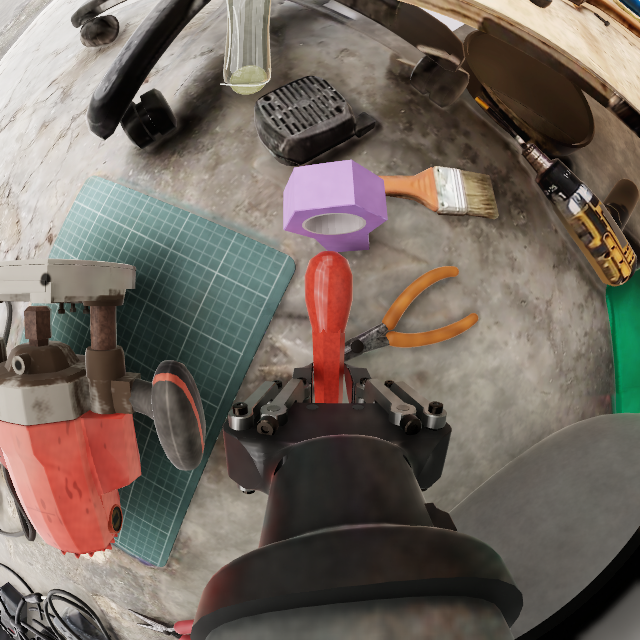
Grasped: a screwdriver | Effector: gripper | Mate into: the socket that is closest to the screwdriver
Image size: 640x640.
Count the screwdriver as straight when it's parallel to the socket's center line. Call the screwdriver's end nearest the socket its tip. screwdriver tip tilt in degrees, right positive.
2
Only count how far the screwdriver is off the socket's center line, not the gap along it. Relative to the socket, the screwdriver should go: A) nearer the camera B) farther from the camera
A
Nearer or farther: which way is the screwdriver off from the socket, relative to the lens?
Farther
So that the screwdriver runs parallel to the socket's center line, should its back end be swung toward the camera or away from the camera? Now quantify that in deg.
1 deg toward
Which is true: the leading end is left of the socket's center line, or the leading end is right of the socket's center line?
left
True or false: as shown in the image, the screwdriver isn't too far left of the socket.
False
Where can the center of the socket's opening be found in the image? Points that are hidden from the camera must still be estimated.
(334, 224)
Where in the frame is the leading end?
(328, 253)
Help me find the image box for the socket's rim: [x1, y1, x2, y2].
[304, 214, 363, 233]
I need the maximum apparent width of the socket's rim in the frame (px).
59
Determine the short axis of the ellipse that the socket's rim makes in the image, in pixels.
20
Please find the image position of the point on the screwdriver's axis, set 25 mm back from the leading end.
(328, 287)
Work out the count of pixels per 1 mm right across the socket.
1.5
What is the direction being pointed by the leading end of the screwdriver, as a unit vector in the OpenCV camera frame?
[0.00, -1.00, 0.04]
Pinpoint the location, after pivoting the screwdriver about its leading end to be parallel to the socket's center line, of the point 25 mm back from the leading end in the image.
(329, 287)
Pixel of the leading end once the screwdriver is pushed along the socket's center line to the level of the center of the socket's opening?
(327, 235)
